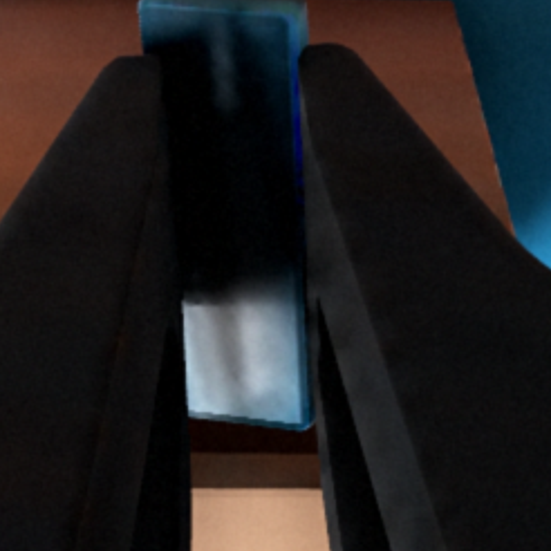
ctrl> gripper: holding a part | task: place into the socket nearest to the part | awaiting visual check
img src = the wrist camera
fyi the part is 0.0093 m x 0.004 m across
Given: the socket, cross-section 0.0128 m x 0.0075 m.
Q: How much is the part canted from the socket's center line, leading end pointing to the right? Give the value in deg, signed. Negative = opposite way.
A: +5
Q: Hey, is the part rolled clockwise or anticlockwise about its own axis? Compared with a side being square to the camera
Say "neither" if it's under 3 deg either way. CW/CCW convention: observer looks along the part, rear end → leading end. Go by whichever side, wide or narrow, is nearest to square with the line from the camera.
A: Clockwise
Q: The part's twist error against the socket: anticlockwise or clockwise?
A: The twist error is clockwise.
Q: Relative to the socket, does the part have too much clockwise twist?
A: Yes.
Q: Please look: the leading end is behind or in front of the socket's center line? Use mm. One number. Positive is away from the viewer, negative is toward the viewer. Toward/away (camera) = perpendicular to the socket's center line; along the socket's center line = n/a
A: -3.0
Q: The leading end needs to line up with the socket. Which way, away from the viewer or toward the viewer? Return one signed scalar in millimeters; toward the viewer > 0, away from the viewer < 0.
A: -3.0
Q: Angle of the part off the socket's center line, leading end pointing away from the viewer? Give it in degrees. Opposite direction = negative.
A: -1
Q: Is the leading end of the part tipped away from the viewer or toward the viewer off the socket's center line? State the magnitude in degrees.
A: 1 deg toward
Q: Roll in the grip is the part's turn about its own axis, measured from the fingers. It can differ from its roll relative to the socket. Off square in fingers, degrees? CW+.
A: +18°
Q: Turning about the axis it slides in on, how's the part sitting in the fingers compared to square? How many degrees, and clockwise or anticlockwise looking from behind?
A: 18 degrees clockwise
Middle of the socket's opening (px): (254, 417)
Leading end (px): (249, 411)
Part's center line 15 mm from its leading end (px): (236, 208)
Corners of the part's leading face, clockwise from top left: (189, 383), (328, 401), (312, 439), (170, 420)
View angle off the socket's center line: 52 deg
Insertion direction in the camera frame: [-0.06, 0.82, 0.58]
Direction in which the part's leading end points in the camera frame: [0.04, 0.82, 0.57]
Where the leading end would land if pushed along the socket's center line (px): (247, 446)
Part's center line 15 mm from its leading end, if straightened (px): (260, 210)
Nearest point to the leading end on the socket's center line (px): (256, 382)
